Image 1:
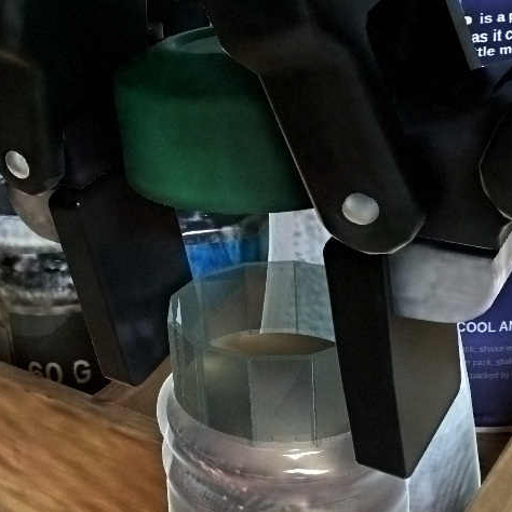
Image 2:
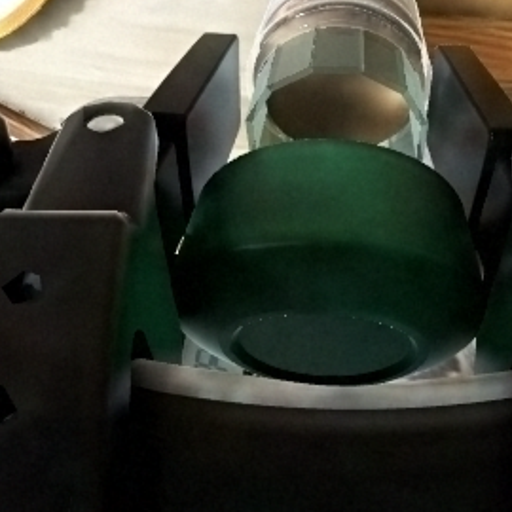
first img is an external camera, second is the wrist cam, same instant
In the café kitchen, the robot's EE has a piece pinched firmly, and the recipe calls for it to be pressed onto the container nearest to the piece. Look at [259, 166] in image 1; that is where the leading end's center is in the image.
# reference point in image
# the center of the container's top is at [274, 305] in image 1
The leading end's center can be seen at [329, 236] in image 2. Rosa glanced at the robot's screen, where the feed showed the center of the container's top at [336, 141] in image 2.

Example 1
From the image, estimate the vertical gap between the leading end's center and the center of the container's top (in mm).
24
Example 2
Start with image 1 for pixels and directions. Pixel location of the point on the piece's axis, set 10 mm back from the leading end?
[256, 100]
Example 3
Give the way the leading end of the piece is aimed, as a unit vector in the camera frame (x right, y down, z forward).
[0.12, 0.94, 0.31]
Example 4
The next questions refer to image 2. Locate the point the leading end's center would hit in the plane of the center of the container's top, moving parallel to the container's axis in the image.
[335, 131]
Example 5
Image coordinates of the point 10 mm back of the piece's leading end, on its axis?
[326, 293]
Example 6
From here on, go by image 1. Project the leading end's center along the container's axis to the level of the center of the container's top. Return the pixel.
[268, 312]
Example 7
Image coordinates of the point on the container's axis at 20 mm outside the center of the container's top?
[268, 187]
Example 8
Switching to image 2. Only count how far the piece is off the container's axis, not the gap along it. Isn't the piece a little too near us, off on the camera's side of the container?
Yes
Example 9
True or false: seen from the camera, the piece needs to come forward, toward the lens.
False
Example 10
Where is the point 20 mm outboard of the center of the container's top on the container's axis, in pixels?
[332, 224]
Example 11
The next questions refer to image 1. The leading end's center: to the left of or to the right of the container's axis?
left
